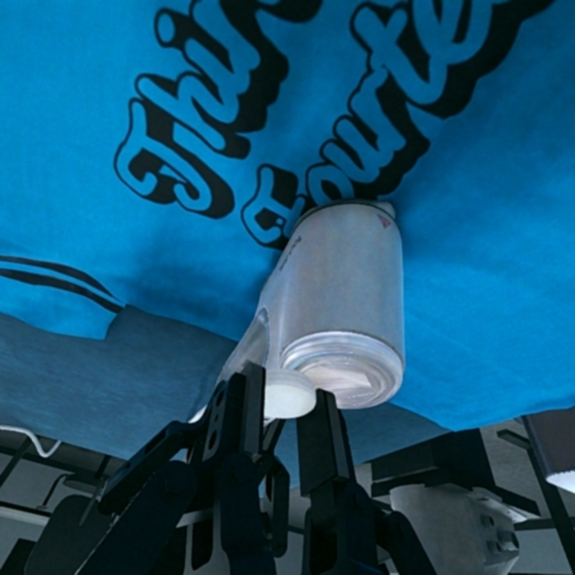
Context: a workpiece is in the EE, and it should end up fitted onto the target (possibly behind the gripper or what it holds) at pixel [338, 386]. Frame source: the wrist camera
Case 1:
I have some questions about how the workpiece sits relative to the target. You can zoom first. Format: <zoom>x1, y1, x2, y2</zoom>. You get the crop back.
<zoom>130, 250, 420, 540</zoom>
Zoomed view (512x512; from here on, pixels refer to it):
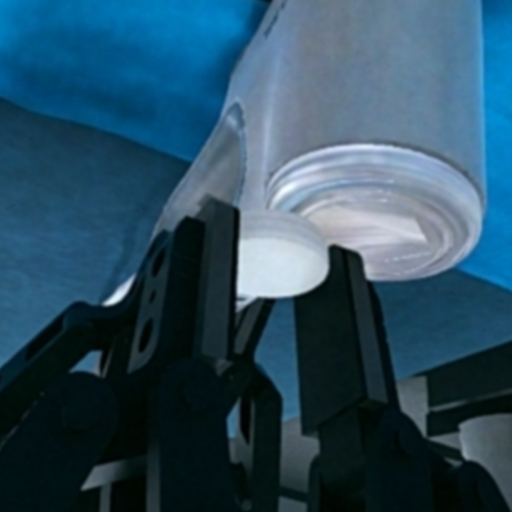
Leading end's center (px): (268, 239)
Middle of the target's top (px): (369, 241)
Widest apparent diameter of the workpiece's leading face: 108 px
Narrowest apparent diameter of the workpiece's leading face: 57 px
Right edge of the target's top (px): (448, 251)
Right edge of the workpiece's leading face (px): (322, 240)
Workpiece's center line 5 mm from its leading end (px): (267, 257)
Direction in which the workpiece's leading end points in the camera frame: [0.03, -0.67, 0.74]
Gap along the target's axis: 3.7 mm
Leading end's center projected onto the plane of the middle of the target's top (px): (270, 226)
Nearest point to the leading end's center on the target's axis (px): (368, 255)
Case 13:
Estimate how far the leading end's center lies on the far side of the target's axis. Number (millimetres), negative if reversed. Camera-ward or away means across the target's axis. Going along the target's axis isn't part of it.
-1.7
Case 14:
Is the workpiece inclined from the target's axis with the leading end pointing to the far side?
Yes
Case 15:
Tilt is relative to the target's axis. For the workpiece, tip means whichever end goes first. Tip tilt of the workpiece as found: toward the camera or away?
As found, the tip is tilted 2° away from the camera.
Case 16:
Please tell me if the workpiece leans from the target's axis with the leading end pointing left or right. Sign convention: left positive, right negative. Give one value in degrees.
+6
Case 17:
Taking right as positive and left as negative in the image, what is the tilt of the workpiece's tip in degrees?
-6°
